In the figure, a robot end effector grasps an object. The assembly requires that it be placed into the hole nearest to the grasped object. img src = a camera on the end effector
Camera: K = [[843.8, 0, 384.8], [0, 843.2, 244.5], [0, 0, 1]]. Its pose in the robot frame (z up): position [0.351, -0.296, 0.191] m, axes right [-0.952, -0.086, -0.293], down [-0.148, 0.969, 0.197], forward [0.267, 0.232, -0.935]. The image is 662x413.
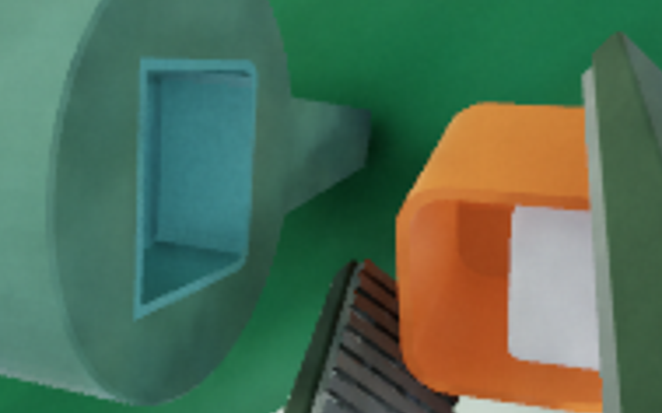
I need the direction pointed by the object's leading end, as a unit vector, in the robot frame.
[1.00, 0.05, 0.01]
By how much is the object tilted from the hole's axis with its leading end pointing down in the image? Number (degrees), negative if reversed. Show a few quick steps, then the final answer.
Leading end at (426, 235)
20 mm back along its center line: (560, 248)
If it were straight, that would be at (559, 255)
The difference has a component of 7.3 px up in the image
At about 6.89 px/mm, that's 7.3 / 6.89 = 1.1 mm
Its rear end leans asin(1.1 / 20) = 3° that way, so its leading end points down in the image
Final answer: 3
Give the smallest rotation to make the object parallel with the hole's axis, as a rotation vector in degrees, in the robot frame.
[0, 1, -3]
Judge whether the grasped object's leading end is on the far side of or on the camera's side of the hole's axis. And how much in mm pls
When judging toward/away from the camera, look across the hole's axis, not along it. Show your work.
Leading end at (426, 235), hole at (202, 178)
Gap along the axis ≈ 36.7 mm
Pushed straight in, it lands at (208, 203)
Its miss has a component of 9.8 px away from the camera
Scale that way ≈ 2.98 px/mm
Offset = 9.8 / 2.98 = 3.3 mm
Final answer: 3.3 mm to the far side
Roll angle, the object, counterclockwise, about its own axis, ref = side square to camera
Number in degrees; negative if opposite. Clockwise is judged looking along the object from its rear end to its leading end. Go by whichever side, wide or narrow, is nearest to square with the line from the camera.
30
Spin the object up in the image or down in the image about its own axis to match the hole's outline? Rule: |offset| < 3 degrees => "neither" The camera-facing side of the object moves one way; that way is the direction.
Up
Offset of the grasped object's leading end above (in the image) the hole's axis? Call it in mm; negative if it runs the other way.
-3.8
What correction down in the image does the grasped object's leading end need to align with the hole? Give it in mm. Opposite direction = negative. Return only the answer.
-3.8
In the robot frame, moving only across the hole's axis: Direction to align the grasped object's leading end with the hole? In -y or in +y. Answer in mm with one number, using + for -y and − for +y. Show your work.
Move down in the image ≈ -3.8 mm, along [0.00, 0.98, 0.21]
Move away from the camera ≈ -3.3 mm, along [0.00, 0.21, -0.98]
y: -3.8 × 0.98 + -3.3 × 0.21 = -4.4 mm
Final answer: 4.4
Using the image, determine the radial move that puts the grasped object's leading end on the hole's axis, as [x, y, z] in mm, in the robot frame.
[0.0, -4.4, 2.4]
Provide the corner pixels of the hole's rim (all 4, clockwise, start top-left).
(146, 70), (253, 70), (244, 258), (141, 306)
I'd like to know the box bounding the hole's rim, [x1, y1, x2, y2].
[141, 70, 253, 306]
